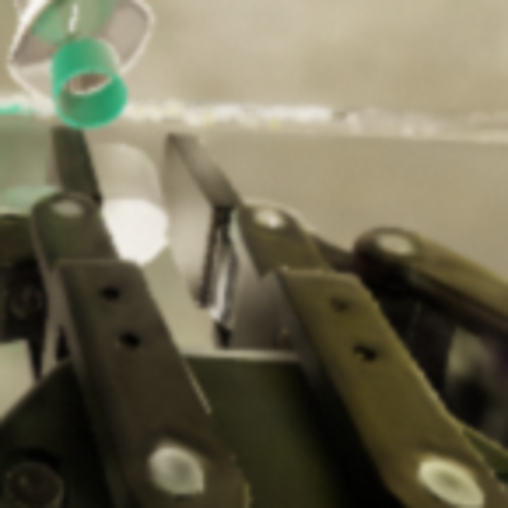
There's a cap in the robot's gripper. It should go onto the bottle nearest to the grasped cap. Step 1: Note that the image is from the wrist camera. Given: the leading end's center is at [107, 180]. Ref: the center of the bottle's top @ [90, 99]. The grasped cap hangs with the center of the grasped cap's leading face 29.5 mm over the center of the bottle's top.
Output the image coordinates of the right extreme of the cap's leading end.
[154, 171]
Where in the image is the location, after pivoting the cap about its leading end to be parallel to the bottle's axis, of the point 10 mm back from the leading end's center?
[112, 209]
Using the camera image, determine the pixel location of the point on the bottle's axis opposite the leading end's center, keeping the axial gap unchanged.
[104, 171]
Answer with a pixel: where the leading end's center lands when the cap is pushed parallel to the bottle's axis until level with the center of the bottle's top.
[92, 108]
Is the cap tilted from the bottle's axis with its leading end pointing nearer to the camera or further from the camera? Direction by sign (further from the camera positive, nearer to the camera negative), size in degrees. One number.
-1
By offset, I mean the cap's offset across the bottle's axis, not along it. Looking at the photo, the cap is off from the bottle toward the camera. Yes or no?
No
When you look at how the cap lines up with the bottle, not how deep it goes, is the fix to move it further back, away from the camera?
No
